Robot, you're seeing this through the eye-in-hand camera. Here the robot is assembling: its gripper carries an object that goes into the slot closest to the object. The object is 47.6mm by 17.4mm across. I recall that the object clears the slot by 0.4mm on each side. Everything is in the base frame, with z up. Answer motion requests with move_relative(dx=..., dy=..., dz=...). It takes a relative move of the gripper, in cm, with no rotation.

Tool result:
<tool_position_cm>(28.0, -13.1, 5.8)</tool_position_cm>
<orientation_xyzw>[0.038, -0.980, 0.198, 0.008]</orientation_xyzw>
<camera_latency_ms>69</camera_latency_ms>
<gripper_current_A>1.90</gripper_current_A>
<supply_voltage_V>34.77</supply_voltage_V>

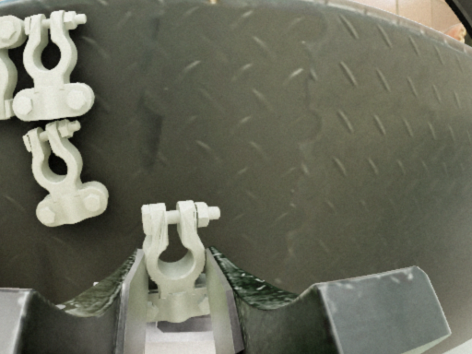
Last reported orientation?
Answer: [0.038, -0.980, 0.198, 0.008]
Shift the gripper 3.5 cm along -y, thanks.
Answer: move_relative(dx=0.0, dy=-3.5, dz=0.0)
